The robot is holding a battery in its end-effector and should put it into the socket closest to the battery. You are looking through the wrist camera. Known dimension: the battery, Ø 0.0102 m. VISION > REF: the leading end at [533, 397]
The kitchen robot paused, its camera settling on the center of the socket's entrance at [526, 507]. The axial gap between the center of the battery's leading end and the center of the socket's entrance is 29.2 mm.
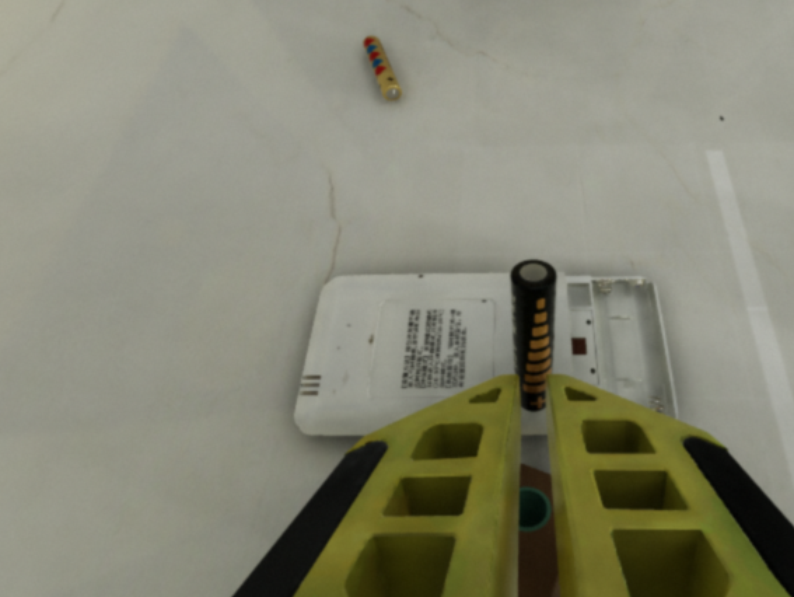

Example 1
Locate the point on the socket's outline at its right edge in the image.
[547, 508]

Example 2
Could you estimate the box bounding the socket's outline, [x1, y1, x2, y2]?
[506, 490, 546, 527]

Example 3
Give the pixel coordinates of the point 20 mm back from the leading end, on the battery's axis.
[533, 348]

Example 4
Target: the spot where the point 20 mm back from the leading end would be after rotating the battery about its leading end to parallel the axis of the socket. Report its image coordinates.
[532, 328]

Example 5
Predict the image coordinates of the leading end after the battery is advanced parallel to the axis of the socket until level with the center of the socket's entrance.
[535, 492]

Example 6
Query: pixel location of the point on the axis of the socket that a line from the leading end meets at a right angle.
[524, 408]

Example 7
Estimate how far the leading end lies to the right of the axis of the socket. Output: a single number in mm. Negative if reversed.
2.4

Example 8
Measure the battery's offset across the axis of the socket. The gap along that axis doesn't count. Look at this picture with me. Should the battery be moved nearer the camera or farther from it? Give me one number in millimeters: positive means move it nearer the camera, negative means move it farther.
+4.8 mm

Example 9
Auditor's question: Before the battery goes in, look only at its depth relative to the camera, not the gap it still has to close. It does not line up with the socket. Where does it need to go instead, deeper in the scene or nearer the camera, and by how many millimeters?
Nearer the camera, 4.8 mm

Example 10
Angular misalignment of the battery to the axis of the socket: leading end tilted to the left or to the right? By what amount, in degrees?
0°

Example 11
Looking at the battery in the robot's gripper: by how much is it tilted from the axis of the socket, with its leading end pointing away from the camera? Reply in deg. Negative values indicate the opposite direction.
24

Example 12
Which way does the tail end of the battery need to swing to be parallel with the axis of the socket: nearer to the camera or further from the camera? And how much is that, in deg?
24° further

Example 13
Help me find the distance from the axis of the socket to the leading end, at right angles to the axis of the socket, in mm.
5.3
